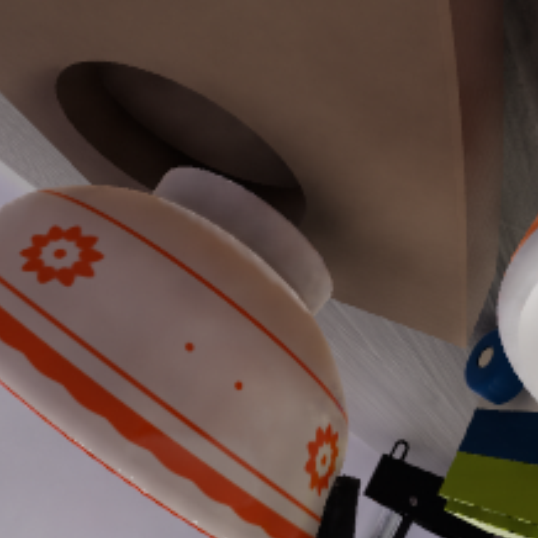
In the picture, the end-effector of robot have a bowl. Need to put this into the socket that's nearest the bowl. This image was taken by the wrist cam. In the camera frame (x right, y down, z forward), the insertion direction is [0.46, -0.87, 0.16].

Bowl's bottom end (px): (247, 235)
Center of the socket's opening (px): (176, 155)
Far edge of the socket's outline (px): (163, 197)
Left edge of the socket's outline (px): (55, 91)
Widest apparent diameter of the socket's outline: 285 px
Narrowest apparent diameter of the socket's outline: 107 px
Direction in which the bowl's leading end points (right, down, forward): [0.58, -0.79, 0.19]
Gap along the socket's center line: 9 mm
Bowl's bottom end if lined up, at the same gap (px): (157, 186)
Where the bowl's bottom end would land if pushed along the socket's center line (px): (264, 204)

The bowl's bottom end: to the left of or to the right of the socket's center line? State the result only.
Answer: Right
